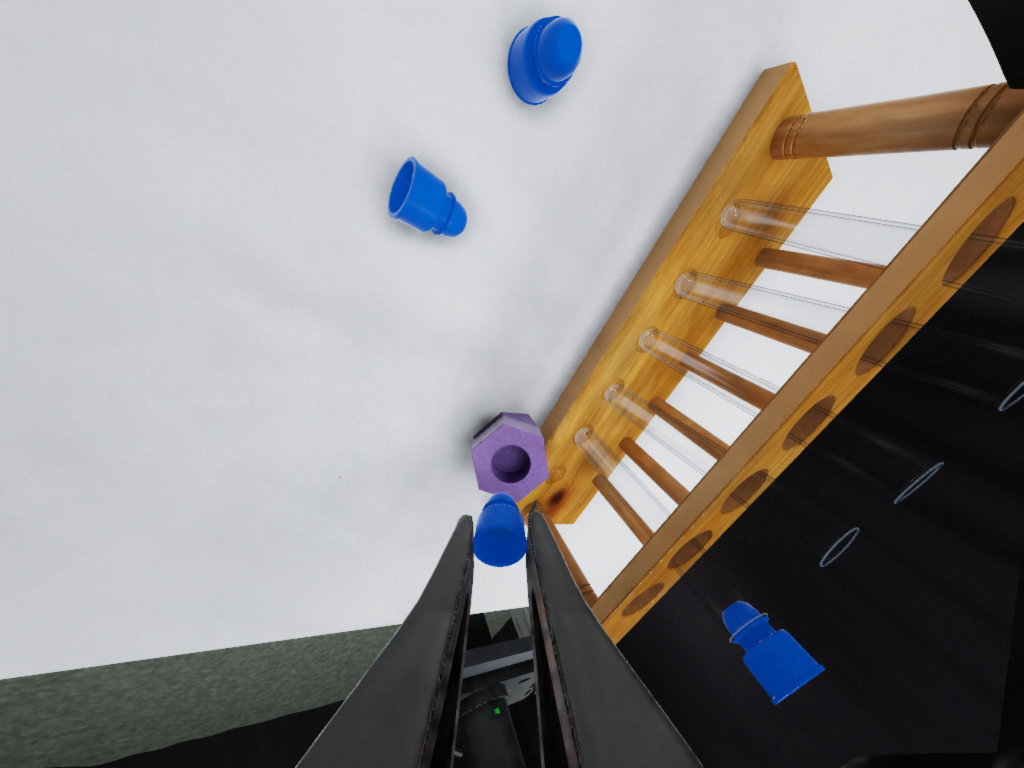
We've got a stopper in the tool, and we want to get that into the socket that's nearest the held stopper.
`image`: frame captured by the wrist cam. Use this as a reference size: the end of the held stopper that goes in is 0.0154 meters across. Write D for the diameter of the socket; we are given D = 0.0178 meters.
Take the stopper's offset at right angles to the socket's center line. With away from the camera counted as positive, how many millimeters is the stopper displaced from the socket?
2.6 mm
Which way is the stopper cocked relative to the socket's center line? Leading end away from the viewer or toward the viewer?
toward
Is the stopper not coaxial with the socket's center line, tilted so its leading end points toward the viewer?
yes
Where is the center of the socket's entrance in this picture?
(510, 464)
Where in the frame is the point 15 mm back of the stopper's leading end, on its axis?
(500, 533)
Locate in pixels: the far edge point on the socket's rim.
(511, 483)
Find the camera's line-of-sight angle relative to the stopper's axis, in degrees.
40°
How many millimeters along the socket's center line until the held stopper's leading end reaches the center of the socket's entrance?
27.3 mm
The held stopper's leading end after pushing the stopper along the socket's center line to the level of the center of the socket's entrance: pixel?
(501, 470)
